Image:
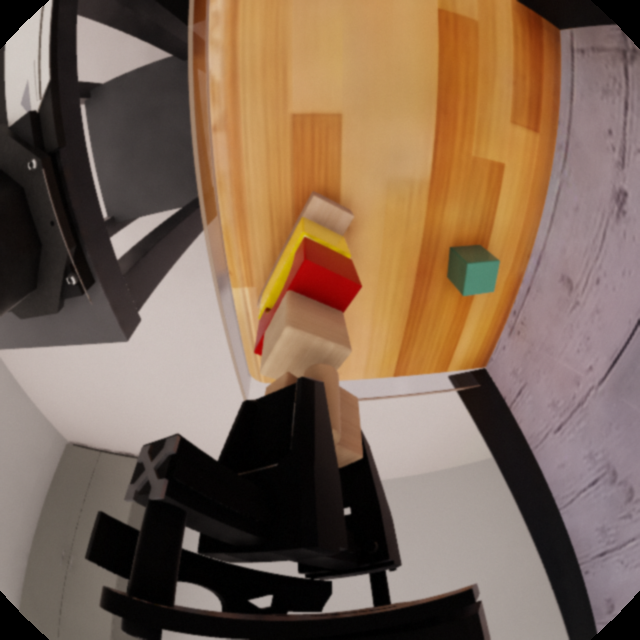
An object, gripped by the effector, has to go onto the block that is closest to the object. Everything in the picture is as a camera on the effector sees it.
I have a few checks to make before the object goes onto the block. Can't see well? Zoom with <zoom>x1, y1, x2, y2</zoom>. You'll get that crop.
<zoom>220, 250, 420, 450</zoom>
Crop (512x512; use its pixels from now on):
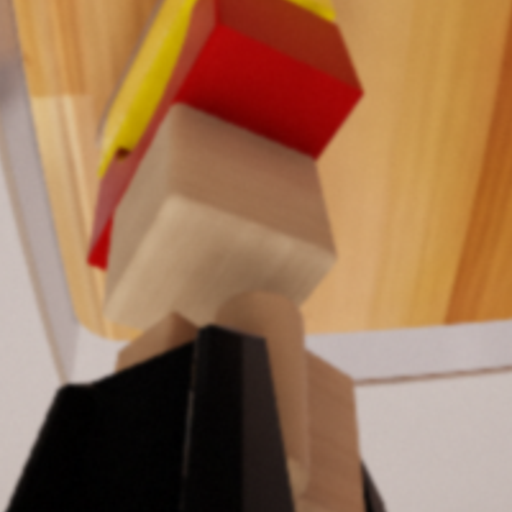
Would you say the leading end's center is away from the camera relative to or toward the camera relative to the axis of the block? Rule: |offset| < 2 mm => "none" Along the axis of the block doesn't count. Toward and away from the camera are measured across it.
none
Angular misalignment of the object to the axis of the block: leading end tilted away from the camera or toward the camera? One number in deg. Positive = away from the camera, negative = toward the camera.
1
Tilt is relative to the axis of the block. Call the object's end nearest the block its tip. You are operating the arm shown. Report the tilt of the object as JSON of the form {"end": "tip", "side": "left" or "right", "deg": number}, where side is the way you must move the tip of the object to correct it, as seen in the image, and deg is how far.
{"end": "tip", "side": "left", "deg": 5}
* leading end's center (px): [237, 364]
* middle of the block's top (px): [216, 293]
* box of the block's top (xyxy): [99, 197, 342, 369]
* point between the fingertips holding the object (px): [230, 429]
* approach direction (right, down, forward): [-0.06, -0.59, 0.80]
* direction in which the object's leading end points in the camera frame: [0.02, -0.58, 0.81]
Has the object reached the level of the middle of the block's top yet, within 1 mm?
no
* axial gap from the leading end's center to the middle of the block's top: 0.0147 m
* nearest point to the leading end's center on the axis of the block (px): [218, 365]
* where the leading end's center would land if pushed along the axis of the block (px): [233, 293]
